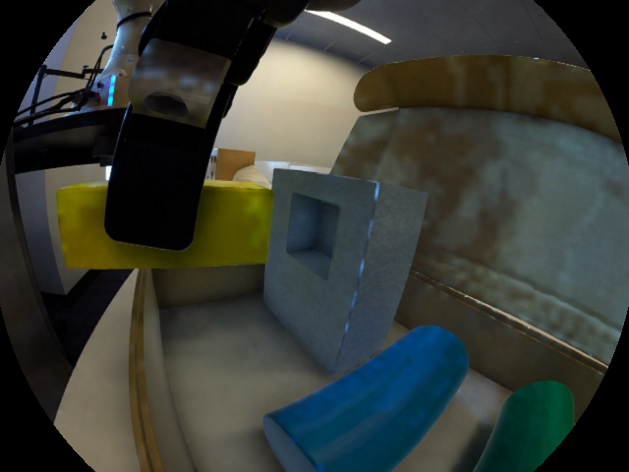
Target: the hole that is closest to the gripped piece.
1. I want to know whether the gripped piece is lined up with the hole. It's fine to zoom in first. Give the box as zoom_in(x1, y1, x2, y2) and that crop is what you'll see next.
zoom_in(50, 10, 430, 390)
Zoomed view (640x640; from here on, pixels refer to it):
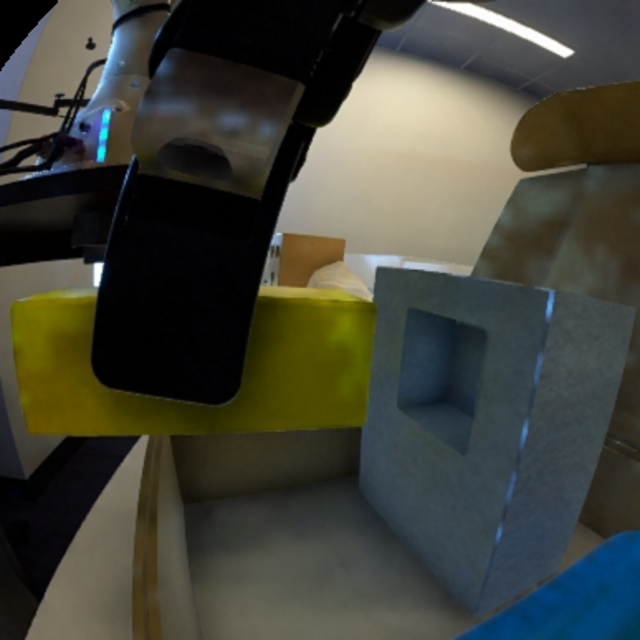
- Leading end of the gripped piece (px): (352, 351)
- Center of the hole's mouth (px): (434, 375)
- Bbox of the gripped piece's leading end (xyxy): [334, 289, 380, 428]
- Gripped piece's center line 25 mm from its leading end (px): (217, 350)
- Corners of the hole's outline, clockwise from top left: (407, 306), (488, 329), (466, 458), (396, 407)
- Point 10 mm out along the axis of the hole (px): (392, 377)
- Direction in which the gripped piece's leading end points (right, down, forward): [0.86, -0.01, 0.51]
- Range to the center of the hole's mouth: 7.9 cm
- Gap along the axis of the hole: 18.2 mm
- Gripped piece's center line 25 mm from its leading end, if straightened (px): (217, 355)
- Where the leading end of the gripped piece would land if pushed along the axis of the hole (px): (432, 349)

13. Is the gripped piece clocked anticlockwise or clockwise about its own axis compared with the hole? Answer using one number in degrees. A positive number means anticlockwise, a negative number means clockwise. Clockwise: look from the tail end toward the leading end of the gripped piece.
0

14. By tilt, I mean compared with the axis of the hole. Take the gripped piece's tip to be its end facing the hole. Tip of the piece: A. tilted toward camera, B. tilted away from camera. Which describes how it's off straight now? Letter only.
A

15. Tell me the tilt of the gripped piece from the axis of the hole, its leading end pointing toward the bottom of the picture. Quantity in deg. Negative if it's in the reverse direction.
2

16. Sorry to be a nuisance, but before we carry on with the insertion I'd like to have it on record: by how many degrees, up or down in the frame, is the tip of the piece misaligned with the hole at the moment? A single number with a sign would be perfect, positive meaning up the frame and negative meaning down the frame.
-2°

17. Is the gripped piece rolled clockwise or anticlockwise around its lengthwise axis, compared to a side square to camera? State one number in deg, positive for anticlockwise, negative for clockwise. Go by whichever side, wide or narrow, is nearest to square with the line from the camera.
-13
